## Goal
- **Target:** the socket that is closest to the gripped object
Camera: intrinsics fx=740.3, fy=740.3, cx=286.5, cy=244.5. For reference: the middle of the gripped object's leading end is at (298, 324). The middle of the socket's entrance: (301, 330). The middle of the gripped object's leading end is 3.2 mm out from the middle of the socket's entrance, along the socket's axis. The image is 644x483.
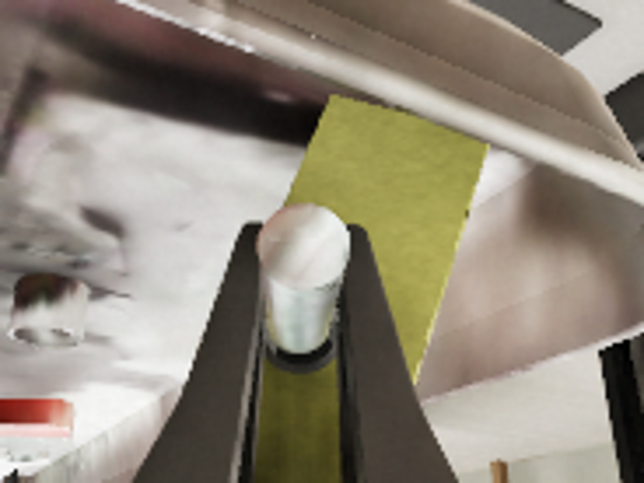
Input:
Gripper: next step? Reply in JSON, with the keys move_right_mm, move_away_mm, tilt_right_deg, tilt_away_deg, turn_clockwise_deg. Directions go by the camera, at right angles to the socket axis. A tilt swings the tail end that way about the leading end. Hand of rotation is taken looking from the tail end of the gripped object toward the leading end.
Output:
{"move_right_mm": 0.2, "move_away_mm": -0.1, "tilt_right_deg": -4, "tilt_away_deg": 4, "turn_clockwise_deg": 0}
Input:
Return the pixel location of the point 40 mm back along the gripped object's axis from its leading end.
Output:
(303, 246)
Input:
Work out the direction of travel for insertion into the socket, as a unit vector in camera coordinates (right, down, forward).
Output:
[0.07, 0.44, 0.89]
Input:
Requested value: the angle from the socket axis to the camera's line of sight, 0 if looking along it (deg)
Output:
20 degrees
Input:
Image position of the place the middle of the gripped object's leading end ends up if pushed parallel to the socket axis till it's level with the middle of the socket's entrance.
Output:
(299, 330)
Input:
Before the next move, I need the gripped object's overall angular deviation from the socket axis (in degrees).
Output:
6 degrees
